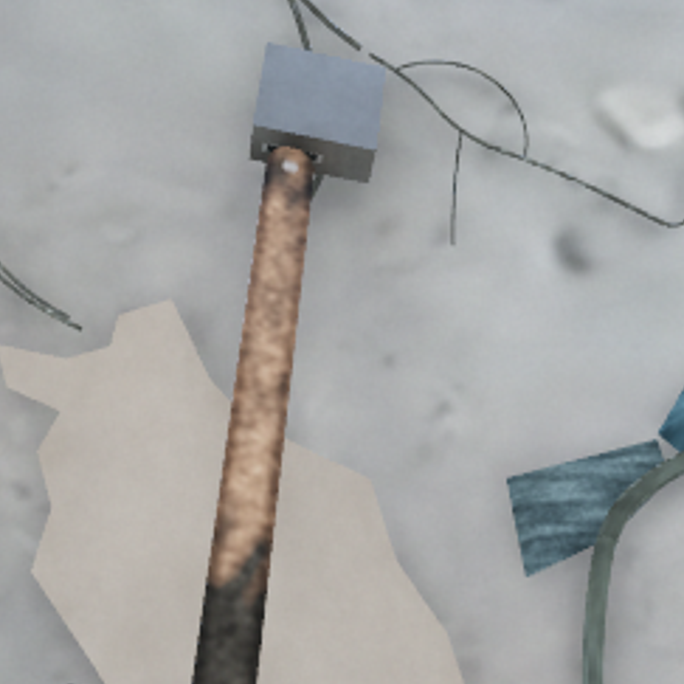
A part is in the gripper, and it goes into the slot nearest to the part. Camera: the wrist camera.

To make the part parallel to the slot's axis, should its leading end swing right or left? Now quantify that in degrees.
right, 1 degree
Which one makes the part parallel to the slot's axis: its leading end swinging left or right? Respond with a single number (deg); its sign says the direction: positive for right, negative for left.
1
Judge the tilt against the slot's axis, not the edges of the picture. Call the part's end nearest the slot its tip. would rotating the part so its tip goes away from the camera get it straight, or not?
no
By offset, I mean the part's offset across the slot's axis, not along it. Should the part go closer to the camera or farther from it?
Farther
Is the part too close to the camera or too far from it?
Too close
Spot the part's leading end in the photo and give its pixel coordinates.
(292, 150)
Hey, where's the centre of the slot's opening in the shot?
(292, 152)
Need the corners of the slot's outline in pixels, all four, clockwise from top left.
(267, 144), (317, 154), (316, 161), (266, 150)
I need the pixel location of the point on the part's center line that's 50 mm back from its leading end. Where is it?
(275, 284)
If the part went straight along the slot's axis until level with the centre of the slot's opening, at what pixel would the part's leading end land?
(292, 146)
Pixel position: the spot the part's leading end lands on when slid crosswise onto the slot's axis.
(291, 156)
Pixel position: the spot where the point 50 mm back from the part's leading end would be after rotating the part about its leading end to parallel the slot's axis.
(268, 307)
